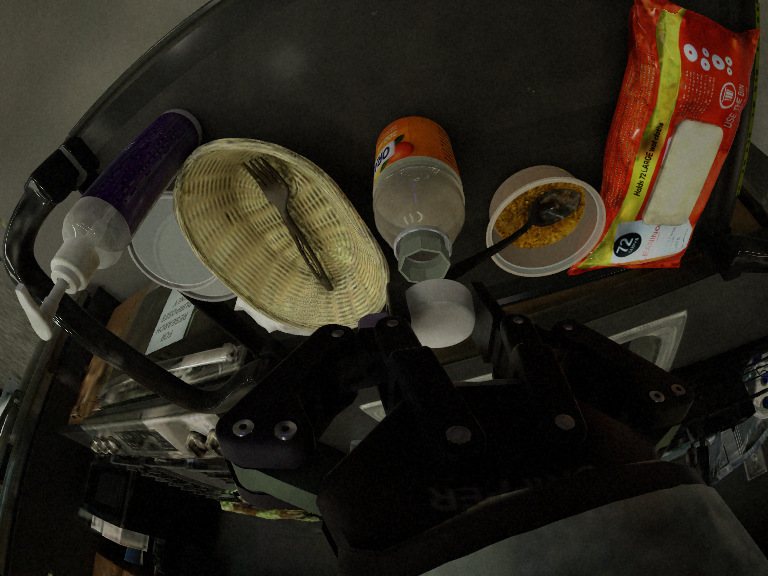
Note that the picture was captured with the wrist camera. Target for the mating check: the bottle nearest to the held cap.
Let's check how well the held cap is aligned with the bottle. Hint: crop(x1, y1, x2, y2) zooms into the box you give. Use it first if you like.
crop(300, 160, 500, 360)
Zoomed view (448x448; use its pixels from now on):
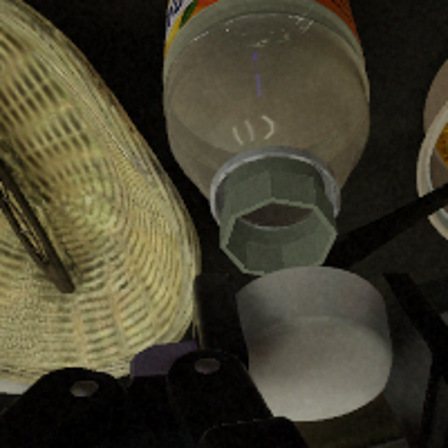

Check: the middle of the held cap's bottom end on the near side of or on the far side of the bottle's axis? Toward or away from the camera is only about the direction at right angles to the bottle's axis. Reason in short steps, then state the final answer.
Leading end at (304, 322), bottle at (279, 241)
Gap along the axis ≈ 35.0 mm
Pushed straight on, it lands at (291, 205)
Its miss has a component of 34.4 px to the near side
Scale that way ≈ 2.97 px/mm
Offset = 34.4 / 2.97 = 11.6 mm
=> near side

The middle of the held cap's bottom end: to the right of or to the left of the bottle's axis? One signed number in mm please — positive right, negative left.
3.8

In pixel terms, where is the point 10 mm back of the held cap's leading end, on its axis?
(308, 361)

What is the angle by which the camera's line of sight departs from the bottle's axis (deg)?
46

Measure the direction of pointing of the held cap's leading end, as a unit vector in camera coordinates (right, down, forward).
[0.02, -0.74, 0.67]

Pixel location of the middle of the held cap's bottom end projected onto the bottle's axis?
(290, 357)
